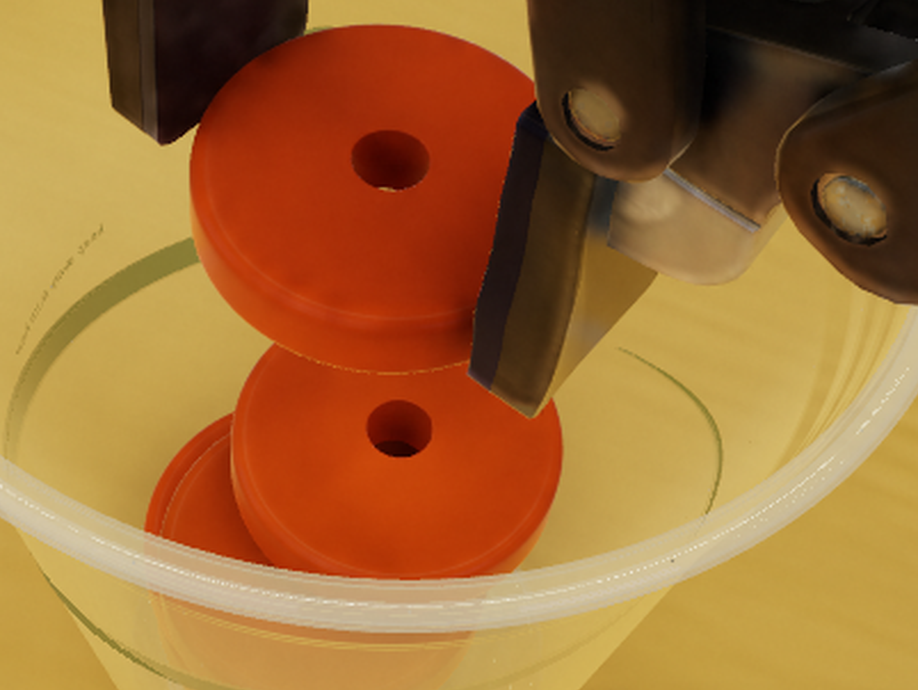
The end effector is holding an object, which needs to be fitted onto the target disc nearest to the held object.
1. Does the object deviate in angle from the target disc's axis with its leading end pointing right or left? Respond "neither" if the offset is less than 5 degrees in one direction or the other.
neither
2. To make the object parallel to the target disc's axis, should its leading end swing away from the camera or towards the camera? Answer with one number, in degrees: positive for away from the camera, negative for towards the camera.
0
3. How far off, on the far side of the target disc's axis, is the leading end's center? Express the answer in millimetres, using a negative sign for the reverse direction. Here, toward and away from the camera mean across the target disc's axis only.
2
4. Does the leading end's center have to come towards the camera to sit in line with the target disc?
Yes
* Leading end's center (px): (383, 218)
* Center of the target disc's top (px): (399, 427)
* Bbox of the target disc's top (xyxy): [234, 293, 562, 579]
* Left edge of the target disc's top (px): (234, 409)
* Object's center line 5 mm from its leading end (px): (387, 186)
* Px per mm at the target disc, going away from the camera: 7.7
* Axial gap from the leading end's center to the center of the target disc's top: 35 mm
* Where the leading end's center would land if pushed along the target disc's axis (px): (365, 405)
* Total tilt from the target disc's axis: 1 degree
